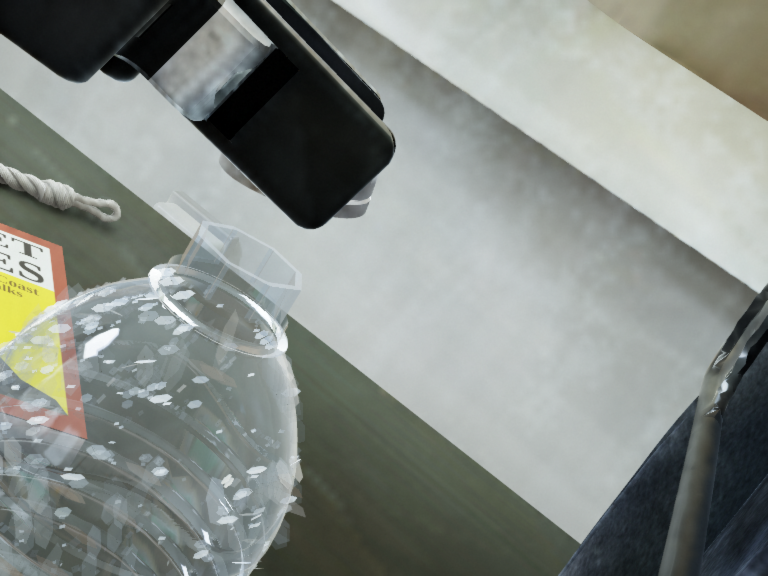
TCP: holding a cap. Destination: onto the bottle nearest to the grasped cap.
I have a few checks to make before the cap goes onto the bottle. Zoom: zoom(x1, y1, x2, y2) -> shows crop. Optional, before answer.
zoom(190, 70, 430, 310)
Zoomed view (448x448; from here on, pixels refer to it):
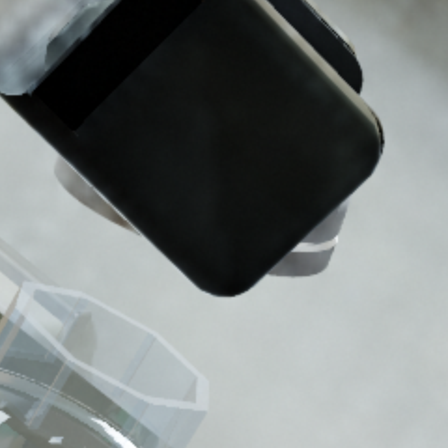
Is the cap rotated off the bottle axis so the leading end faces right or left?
right
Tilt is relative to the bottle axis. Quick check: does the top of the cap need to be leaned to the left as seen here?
No.
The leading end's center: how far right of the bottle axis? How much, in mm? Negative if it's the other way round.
0
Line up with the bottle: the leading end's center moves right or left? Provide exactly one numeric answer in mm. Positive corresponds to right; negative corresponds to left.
0
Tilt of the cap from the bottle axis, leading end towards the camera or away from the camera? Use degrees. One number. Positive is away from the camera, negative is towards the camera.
+1
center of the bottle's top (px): (115, 345)
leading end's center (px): (191, 216)
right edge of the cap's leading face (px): (327, 267)
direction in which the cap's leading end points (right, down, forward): [-0.35, 0.89, 0.30]
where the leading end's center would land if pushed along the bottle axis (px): (114, 346)
